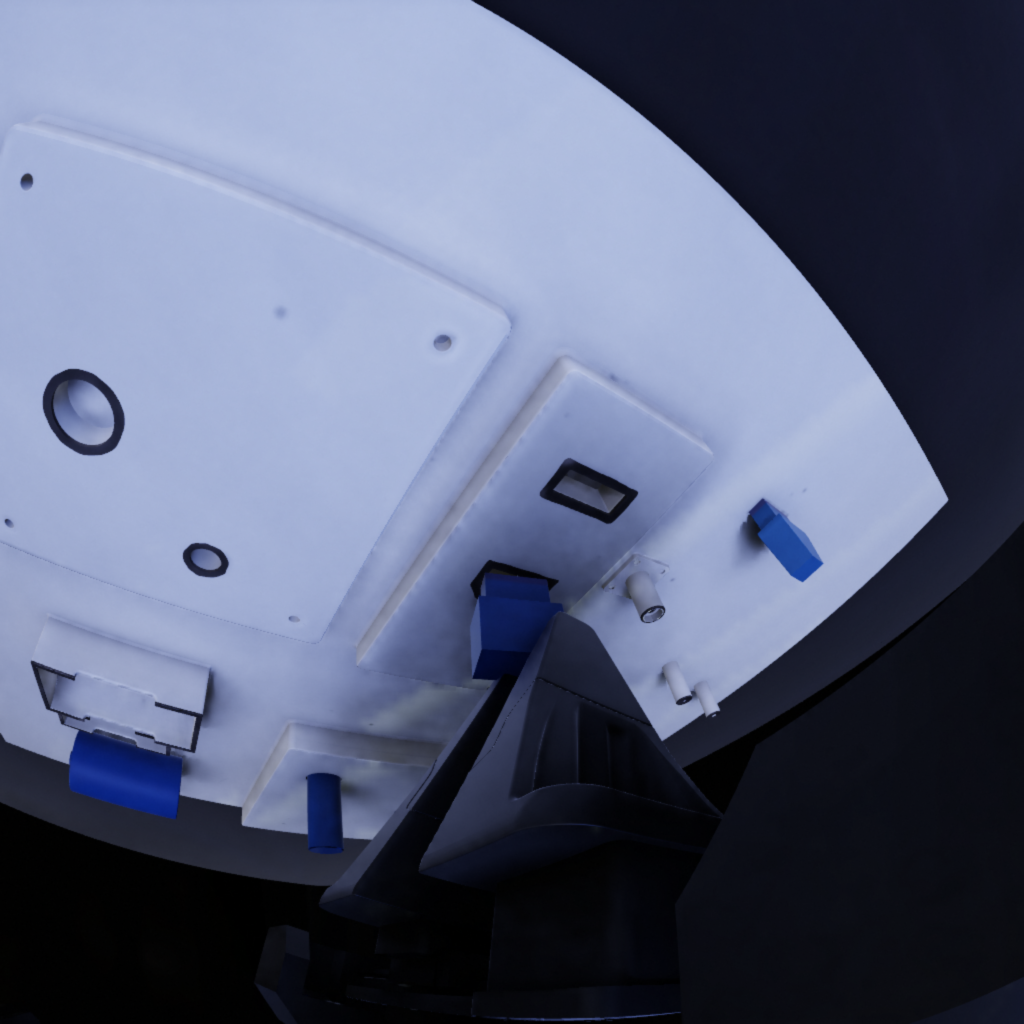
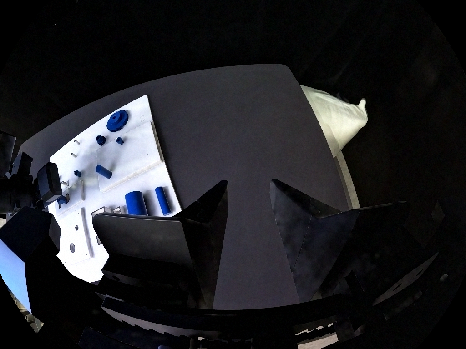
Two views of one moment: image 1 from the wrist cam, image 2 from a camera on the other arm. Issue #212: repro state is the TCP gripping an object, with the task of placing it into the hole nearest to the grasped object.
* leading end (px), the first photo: (512, 586)
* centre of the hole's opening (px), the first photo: (510, 587)
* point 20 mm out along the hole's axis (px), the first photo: (525, 646)
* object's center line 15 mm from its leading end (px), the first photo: (517, 630)
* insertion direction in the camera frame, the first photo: [-0.19, -0.66, 0.73]
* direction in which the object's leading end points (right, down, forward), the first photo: [-0.08, -0.63, 0.78]
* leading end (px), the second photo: (65, 199)
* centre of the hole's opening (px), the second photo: (67, 198)
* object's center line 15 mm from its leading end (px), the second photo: (60, 198)
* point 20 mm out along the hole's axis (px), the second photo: (61, 195)
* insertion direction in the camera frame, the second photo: [0.01, 0.34, 0.94]
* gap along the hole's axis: 5 mm
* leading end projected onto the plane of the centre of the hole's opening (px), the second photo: (66, 200)
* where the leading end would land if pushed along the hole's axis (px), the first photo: (509, 573)

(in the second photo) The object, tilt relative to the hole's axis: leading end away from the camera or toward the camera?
away

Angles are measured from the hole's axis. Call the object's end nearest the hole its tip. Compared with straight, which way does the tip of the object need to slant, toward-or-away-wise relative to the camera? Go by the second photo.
Toward the camera

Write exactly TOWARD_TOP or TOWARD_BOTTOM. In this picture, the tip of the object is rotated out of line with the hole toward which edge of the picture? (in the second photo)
TOWARD_TOP

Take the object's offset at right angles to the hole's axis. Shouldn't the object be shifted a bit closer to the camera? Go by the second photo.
Yes

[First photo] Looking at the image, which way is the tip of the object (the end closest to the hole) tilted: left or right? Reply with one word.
right
